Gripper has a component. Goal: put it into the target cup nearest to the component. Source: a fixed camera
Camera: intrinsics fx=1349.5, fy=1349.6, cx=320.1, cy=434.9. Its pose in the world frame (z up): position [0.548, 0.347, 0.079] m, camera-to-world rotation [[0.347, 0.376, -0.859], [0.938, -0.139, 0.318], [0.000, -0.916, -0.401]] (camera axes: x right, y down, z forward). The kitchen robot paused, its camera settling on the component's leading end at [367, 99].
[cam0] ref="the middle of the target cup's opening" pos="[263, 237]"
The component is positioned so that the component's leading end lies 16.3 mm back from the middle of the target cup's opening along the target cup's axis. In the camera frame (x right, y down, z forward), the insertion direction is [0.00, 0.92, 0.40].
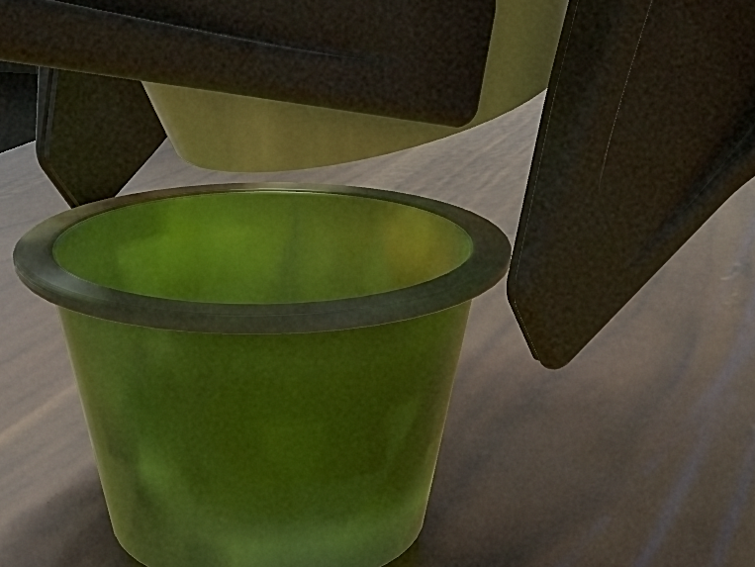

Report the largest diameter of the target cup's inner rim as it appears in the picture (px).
416
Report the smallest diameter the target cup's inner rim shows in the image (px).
113
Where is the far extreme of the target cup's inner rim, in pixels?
[269, 189]
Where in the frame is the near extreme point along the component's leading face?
[379, 158]
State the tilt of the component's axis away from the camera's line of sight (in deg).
75
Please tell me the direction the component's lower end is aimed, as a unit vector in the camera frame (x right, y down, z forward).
[0.22, 0.86, 0.47]
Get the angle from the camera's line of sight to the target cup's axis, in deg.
75
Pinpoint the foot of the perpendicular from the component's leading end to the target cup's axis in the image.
[261, 92]
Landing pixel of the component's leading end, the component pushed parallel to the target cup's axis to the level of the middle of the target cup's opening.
[364, 247]
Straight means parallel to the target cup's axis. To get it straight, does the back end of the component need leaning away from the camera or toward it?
Away from the camera
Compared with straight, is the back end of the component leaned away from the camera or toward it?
Toward the camera
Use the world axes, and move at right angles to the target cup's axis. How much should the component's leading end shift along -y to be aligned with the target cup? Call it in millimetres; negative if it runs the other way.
9.3
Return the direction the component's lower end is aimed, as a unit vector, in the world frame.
[0.00, 0.24, -0.97]
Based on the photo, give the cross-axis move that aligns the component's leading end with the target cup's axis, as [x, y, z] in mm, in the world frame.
[-7.9, -9.3, 0.0]
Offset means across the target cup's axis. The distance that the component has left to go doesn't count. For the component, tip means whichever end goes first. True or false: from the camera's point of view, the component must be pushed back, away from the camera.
True
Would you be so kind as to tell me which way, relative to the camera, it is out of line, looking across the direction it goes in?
Toward the camera
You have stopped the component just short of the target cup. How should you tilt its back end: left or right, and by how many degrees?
Right, 13°
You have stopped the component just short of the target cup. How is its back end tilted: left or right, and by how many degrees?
Left, 13°
